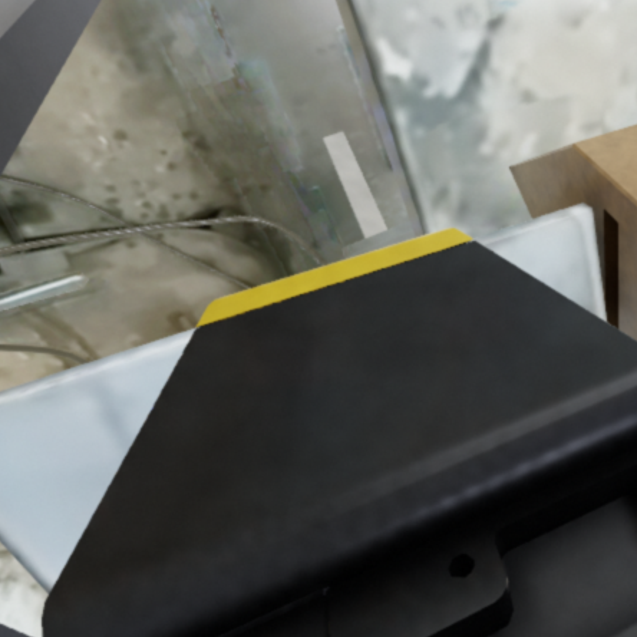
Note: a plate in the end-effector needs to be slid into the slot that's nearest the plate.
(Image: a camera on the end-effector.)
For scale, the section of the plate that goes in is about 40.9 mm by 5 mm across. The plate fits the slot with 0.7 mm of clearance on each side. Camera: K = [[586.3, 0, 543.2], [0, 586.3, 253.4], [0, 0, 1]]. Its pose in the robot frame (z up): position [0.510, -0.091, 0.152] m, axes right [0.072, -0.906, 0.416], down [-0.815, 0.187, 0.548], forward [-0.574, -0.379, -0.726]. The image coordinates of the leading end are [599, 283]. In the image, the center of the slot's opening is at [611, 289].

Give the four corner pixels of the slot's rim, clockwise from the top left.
[603, 207], [618, 223], [618, 358], [606, 342]

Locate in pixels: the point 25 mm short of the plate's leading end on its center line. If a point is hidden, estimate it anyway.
[501, 320]

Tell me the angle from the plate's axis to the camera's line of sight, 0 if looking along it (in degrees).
69.7

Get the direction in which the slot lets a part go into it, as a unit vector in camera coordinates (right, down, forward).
[0.91, -0.32, 0.28]

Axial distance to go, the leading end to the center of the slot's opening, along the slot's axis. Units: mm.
1 mm

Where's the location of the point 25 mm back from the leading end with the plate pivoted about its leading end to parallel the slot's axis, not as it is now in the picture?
[501, 321]

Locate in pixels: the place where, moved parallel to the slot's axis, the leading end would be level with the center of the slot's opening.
[604, 281]

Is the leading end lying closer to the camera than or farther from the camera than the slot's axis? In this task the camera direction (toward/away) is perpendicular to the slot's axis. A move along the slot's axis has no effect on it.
farther

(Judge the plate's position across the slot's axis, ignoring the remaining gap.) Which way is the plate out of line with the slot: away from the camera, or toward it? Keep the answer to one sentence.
It is out of line away from the camera.

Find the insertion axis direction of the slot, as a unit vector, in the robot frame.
[0.17, -0.99, 0.00]

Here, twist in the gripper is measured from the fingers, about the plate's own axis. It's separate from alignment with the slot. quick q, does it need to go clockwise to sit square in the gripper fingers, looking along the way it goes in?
yes

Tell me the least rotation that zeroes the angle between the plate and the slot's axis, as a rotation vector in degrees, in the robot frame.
[0, 0, 0]

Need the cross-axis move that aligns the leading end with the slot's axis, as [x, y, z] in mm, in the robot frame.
[0.3, 0.0, 3.3]

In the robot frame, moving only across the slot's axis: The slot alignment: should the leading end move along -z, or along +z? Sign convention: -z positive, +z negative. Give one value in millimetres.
-3

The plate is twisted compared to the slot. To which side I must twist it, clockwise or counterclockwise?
Clockwise

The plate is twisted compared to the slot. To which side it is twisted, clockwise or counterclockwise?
Counterclockwise
